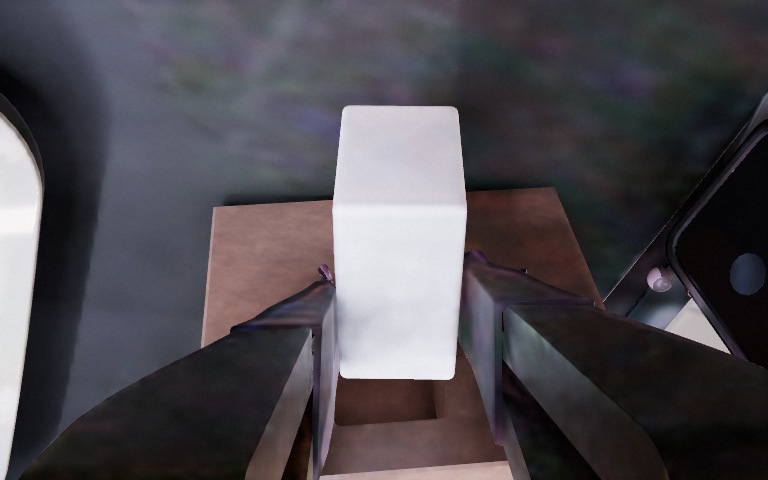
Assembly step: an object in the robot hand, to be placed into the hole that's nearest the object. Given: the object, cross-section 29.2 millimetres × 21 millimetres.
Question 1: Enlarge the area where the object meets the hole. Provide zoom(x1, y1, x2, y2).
zoom(120, 0, 570, 450)
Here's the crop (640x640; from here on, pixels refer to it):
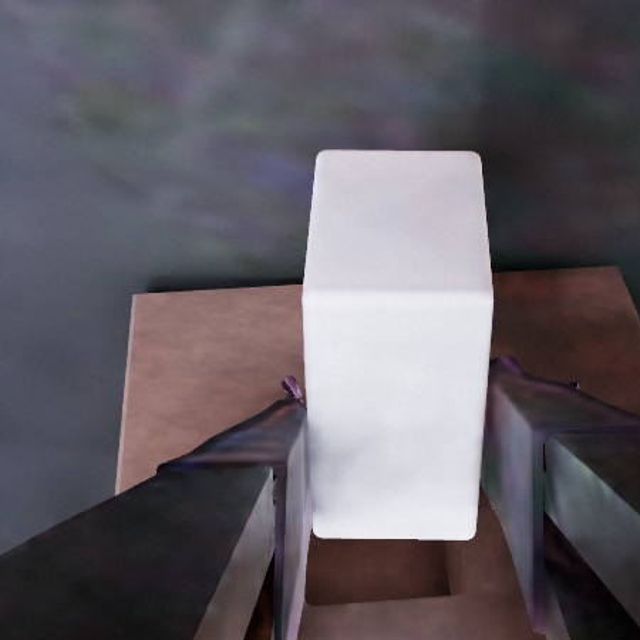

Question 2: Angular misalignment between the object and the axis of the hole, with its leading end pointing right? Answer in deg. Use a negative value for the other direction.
0

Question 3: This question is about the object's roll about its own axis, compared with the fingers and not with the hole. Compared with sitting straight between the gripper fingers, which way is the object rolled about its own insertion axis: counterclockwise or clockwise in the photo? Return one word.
clockwise

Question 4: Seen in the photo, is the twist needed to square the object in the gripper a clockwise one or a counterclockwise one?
It's a counterclockwise twist.
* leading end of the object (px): [394, 456]
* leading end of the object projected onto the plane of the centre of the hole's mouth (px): [394, 510]
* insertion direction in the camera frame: [0.00, 0.78, 0.63]

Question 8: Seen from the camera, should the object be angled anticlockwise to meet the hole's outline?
Yes

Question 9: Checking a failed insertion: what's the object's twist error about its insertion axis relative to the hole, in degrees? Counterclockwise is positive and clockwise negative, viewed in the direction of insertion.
-6°
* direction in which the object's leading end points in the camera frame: [0.00, 0.77, 0.63]
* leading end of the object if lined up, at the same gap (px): [375, 457]
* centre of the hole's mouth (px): [375, 511]

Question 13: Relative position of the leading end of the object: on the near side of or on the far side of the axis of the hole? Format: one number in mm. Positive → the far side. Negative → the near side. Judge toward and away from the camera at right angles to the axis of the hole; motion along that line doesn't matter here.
0

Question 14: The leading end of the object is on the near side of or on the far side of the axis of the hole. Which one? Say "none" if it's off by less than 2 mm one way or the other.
none
